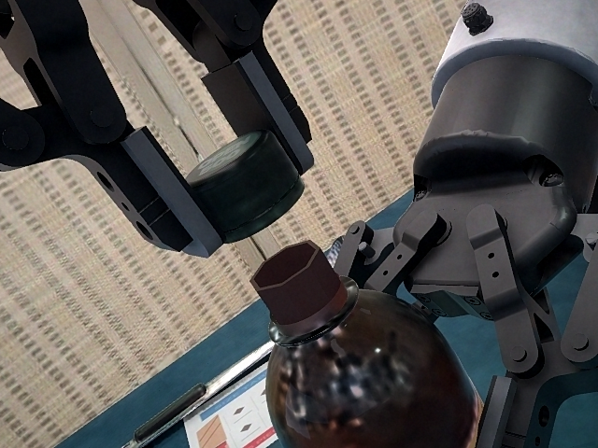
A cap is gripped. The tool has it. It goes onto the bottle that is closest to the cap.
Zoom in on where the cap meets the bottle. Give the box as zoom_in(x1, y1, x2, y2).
zoom_in(170, 130, 400, 360)
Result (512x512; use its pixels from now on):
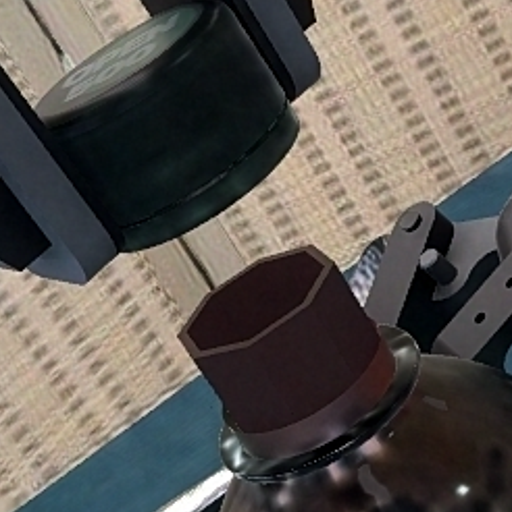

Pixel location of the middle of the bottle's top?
(254, 299)

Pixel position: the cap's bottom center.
(201, 181)

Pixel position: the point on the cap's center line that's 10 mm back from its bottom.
(158, 117)

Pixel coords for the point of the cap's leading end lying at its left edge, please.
(104, 245)

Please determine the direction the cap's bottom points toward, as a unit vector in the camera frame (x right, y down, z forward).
[0.51, 0.78, 0.36]

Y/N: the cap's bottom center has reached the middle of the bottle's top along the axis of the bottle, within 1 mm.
No

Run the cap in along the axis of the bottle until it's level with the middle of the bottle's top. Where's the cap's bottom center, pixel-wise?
(277, 301)

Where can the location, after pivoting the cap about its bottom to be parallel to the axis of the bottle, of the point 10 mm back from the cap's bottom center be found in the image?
(160, 116)

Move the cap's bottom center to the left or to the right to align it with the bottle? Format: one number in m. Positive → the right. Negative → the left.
-0.0026

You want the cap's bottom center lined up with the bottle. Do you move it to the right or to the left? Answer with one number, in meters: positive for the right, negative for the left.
-0.0026

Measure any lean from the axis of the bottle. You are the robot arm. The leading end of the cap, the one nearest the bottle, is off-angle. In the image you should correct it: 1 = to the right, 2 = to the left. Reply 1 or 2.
2

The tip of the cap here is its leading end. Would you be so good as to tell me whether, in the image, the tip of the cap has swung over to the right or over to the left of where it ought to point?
It has swung 2° over to the right.

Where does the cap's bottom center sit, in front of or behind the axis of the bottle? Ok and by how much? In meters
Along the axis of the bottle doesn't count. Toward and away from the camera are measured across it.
In front, 0.0046 m

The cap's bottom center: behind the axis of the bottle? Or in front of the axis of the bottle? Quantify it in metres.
In front, 0.0046 m

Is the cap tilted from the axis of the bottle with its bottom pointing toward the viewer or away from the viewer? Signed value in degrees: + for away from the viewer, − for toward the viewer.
0
